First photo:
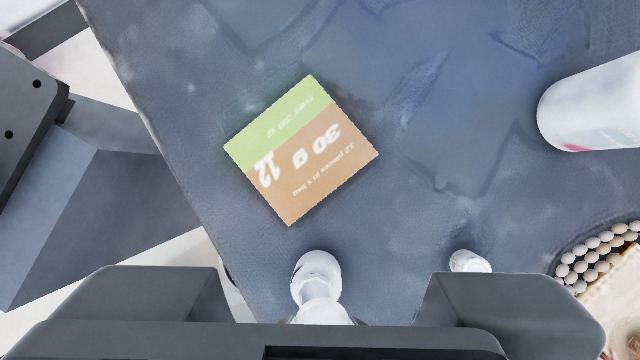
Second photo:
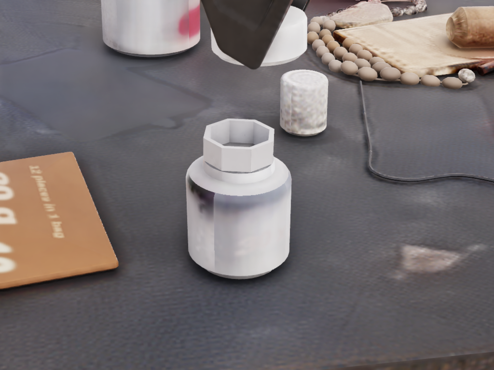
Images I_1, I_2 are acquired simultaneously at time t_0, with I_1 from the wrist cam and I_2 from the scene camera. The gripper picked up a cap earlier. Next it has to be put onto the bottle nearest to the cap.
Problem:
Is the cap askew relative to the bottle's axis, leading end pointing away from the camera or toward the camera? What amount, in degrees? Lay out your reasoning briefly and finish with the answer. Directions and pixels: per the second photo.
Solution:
If it were straight, the cap would be seen about 70° from end-on
It's seen about 71° from end-on
Its rear end leans 71 - 70 = 1° away from the camera, so its leading end points toward the camera
Answer: Toward, 1 degree
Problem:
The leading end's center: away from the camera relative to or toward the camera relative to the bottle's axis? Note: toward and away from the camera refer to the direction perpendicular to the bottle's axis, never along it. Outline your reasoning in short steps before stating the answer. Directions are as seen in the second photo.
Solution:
The second photo: leading end at [259, 52], bottle at [239, 133]
The first photo: leading end at [322, 324], bottle at [314, 295]
Let g be the gap along the axis, d the offset away from the second photo's camera, and s the offset to the right in the second photo
s ≈ 5.3 mm
In the second photo it looks 23.4 mm out along the axis: 0.9 g + 0.43 d = 23.4
In the first photo it looks 5.1 mm across the axis (right is positive): 0.91 d + 0.41 s = 5.1
Solving: g = 24.5 mm, d = 3.2 mm
Answer: Away
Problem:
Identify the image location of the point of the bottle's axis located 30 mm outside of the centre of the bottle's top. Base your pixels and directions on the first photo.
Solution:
[312, 321]
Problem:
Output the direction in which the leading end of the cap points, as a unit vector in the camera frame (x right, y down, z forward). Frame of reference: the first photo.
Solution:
[0.02, 0.01, 1.00]
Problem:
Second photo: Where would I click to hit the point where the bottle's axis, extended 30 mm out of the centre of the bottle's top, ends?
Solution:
[241, 36]
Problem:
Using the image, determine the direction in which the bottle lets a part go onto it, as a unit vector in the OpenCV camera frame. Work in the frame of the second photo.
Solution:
[-0.02, 0.88, 0.48]
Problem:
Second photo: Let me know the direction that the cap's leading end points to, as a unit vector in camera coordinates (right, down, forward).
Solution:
[0.02, 0.88, 0.47]
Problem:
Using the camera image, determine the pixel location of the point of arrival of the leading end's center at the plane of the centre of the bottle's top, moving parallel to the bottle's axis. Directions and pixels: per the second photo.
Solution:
[257, 129]
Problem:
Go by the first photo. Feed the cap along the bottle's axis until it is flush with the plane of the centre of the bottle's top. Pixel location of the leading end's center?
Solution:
[322, 302]
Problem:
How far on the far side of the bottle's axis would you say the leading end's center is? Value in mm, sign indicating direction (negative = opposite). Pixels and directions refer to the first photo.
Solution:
3.7
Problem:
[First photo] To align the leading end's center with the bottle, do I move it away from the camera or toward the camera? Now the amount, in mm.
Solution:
Toward, 3.7 mm
